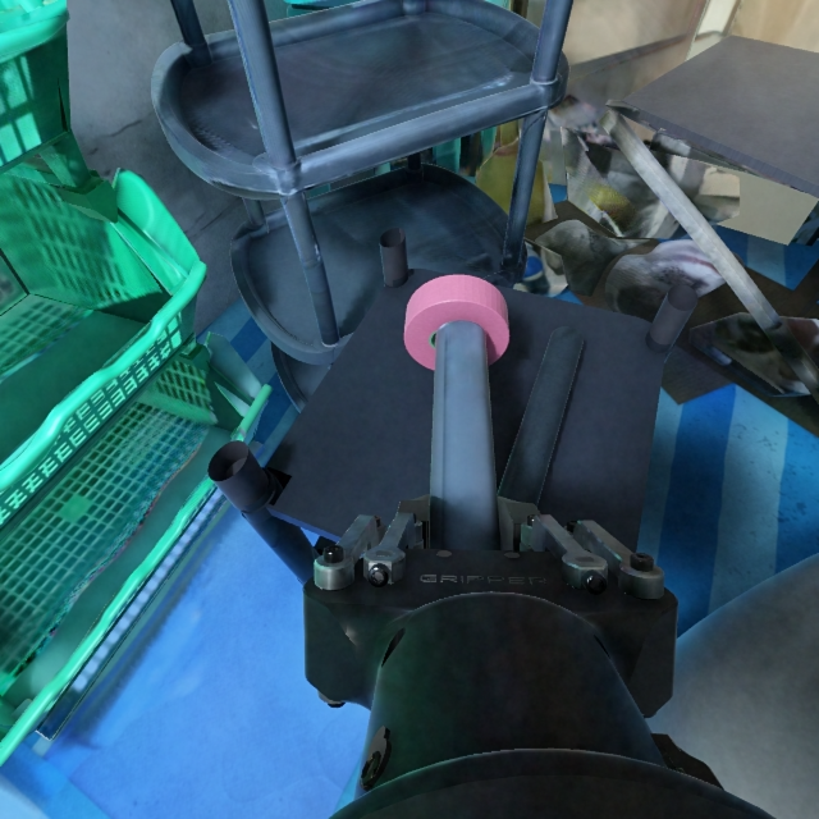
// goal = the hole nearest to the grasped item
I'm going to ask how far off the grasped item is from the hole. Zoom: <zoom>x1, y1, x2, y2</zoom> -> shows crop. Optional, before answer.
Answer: <zoom>350, 280, 570, 500</zoom>
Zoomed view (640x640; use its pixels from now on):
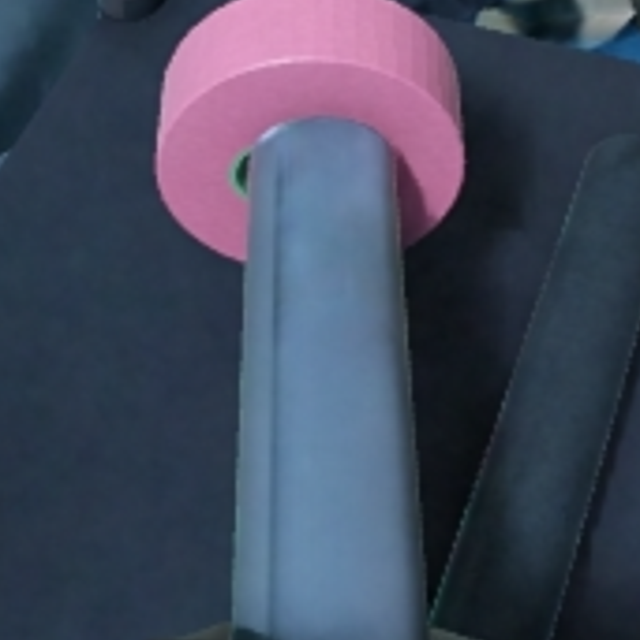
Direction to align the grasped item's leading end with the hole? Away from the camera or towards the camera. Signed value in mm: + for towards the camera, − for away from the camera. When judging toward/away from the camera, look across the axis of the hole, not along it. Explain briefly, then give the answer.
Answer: Leading end at [321, 158], hole at [308, 175]
Gap along the axis ≈ 4.5 mm
Pushed straight in, it lands at [321, 144]
Its miss has a component of 31.1 px towards the camera
Scale that way ≈ 2.98 px/mm
Offset = 31.1 / 2.98 = 10.4 mm
=> -10.4
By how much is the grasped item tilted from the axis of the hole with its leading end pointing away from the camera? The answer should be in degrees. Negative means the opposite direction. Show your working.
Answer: Leading end at [321, 158]
50 mm back along its center line: [323, 304]
If it were straight, that would be at [321, 328]
The difference has a component of 22.1 px towards the camera
At about 2.94 px/mm, that's 22.1 / 2.94 = 7.5 mm
Its tail end leans asin(7.5 / 50) = 9° that way, so its leading end points away from the camera
=> 9
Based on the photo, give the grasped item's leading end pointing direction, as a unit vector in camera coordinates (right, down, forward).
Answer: [0.07, -0.72, 0.69]
